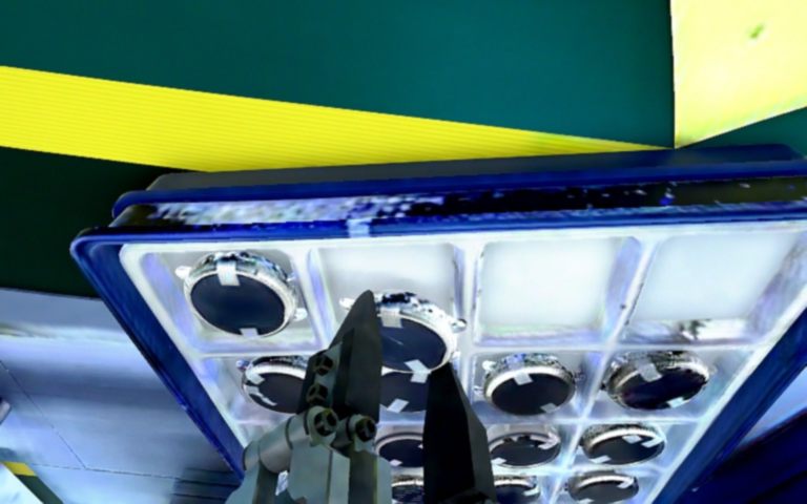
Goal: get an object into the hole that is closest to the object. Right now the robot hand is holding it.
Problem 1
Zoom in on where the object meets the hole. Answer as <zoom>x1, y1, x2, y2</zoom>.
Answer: <zoom>240, 170, 560, 490</zoom>
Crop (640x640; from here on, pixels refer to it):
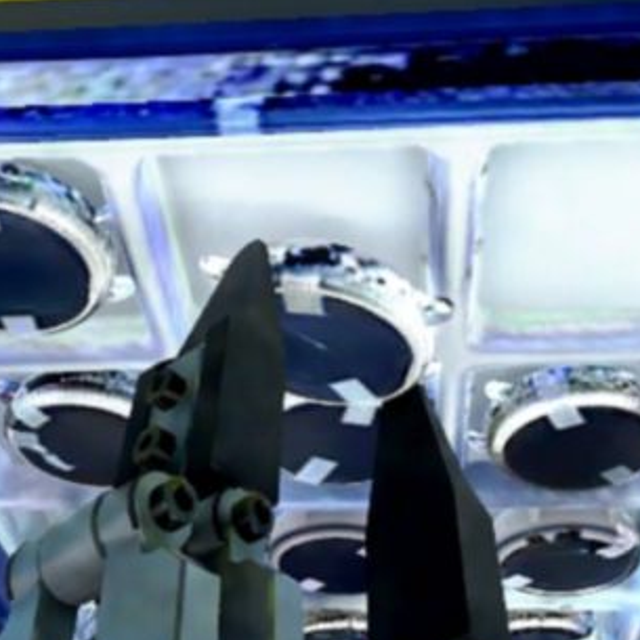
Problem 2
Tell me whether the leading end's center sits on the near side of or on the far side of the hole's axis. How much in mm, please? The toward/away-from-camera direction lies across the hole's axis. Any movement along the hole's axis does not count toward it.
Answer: 8 mm to the far side
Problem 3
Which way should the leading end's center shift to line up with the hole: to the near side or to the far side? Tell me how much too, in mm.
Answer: 8 mm to the near side
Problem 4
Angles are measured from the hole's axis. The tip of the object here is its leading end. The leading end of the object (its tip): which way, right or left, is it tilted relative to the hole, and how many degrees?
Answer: Right, 8°
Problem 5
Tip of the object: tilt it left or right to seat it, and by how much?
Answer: Left by 8°
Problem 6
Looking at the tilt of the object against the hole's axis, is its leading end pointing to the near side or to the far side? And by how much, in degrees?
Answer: 4° to the near side
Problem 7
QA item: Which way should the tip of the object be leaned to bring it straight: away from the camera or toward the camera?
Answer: The tip should be leaned 4° away from the camera.
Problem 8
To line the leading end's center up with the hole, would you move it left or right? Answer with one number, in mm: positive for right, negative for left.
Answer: -7
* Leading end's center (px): (327, 301)
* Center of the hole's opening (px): (297, 261)
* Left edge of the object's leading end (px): (228, 281)
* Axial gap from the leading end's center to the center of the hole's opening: 3 mm
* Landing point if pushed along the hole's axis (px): (328, 289)
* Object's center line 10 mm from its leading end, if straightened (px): (325, 340)
